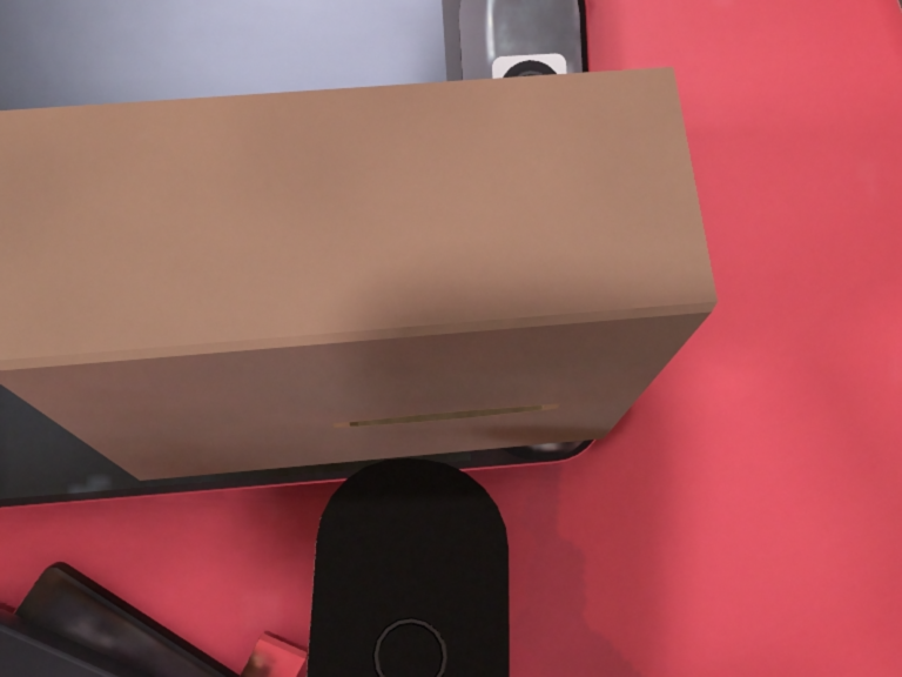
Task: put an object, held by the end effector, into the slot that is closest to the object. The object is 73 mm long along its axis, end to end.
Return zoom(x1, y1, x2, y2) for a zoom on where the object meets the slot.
zoom(100, 247, 530, 677)
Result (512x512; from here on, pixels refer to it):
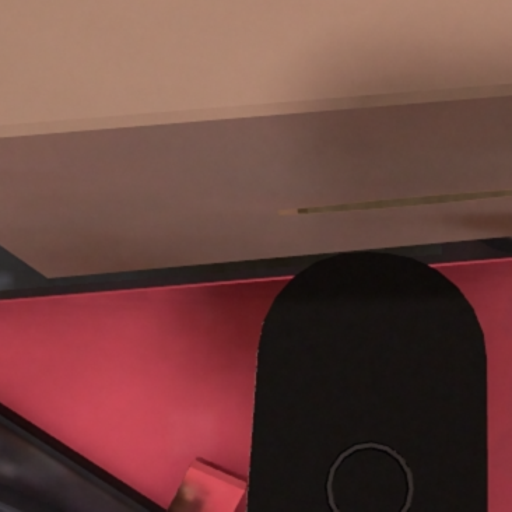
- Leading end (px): [376, 254]
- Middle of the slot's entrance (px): [413, 201]
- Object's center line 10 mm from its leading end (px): [372, 382]
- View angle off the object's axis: 73°
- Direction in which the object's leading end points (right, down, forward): [0.02, -0.92, 0.40]
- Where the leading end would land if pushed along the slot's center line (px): [371, 199]
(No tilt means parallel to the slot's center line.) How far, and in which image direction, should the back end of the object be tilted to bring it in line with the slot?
7° to the right
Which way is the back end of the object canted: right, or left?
It's canted left.
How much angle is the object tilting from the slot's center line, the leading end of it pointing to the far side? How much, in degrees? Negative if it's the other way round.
6
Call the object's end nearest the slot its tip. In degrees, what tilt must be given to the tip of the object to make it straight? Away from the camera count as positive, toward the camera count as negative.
-6°
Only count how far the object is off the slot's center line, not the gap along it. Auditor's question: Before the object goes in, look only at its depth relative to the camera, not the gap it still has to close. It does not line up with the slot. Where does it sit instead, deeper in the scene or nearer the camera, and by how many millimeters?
Nearer the camera, 2.1 mm
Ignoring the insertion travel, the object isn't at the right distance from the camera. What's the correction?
Move it farther from the camera.
